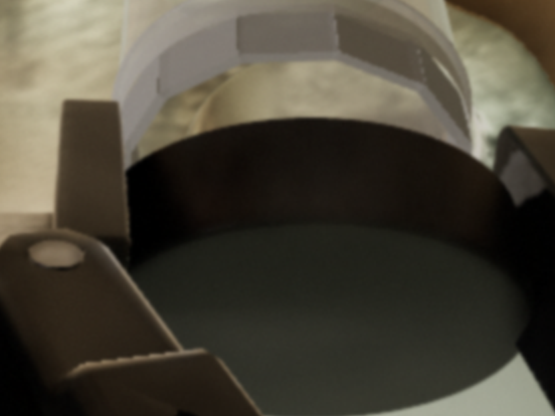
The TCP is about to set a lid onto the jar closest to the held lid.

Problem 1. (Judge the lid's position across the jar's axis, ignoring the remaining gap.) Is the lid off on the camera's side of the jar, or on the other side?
the other side

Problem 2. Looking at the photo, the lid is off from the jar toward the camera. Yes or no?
No

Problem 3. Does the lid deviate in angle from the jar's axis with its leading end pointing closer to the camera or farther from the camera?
closer

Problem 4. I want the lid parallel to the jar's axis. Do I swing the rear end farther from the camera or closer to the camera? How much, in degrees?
closer, 11°

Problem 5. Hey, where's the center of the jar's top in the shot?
[293, 182]

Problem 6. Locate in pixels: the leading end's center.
[299, 234]

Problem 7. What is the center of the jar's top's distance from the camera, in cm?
17.3 cm

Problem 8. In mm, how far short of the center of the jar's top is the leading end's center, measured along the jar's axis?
7.7 mm

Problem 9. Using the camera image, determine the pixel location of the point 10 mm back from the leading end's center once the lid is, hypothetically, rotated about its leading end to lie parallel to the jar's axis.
[305, 301]
